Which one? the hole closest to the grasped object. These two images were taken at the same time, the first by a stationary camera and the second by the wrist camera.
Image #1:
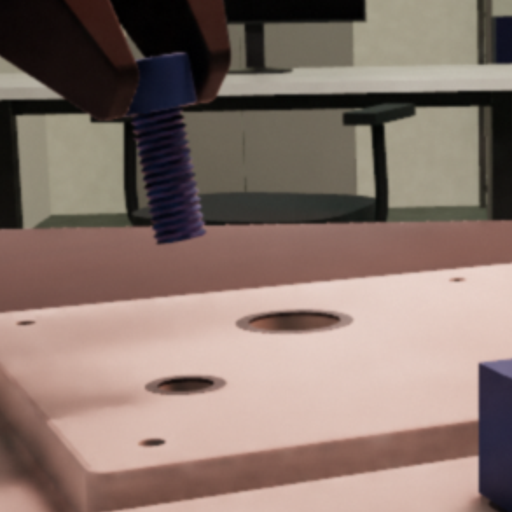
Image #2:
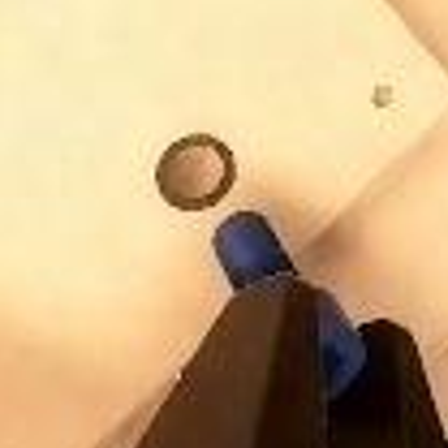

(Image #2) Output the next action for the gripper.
Swing the grasped object's rear end 9° up in the image, pivoting on its leading end. Then guide it straight in.

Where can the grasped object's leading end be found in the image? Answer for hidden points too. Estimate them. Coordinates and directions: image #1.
(180, 238)

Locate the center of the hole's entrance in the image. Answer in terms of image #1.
(185, 384)

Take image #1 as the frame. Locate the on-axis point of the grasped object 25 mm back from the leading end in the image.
(148, 77)

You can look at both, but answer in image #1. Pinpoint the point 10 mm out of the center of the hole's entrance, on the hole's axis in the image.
(183, 322)

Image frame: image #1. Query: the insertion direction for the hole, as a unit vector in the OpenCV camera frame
[0.02, 0.98, 0.18]

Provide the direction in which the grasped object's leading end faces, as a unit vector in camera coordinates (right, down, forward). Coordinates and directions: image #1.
[0.18, 0.97, 0.15]

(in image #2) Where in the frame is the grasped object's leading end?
(240, 235)

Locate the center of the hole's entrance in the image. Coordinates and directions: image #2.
(196, 173)

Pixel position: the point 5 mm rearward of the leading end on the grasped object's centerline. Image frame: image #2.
(251, 256)

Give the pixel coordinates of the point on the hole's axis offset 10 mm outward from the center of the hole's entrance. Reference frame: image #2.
(213, 199)

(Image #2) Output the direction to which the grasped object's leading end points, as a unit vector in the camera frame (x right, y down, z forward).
[-0.32, -0.48, 0.82]

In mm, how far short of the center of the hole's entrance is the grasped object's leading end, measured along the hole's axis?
23.2 mm

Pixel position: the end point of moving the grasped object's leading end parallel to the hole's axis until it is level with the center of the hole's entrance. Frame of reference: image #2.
(197, 171)

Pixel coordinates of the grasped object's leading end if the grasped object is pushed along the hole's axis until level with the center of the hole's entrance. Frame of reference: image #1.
(187, 384)

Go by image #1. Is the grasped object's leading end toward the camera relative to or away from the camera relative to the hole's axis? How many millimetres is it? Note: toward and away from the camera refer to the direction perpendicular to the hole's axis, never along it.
toward, 0.3 mm
